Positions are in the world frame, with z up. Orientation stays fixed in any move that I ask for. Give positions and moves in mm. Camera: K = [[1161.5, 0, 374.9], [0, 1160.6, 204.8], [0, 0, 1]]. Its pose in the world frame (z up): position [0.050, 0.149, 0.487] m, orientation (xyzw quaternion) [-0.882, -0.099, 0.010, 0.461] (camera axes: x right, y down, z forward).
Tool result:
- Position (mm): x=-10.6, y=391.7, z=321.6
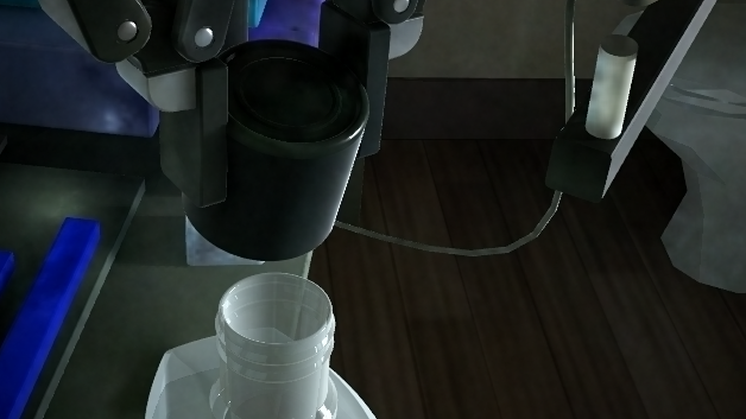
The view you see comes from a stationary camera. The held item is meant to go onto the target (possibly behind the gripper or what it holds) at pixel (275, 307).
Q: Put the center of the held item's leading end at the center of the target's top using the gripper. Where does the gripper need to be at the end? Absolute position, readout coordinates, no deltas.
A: x=-9.1, y=407.9, z=272.4
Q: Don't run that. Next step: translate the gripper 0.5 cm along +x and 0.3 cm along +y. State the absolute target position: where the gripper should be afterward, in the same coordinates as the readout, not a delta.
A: x=-5.6, y=394.7, z=321.6
